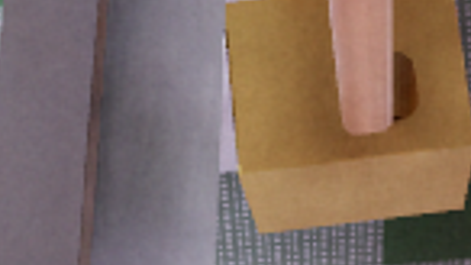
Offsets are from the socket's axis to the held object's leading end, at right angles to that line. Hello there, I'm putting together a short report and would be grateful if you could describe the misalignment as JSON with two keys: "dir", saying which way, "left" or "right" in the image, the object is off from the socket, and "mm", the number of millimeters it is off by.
{"dir": "left", "mm": 1.8}

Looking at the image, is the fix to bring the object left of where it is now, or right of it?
The fix is to bring it right.

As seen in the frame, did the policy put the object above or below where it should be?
Below
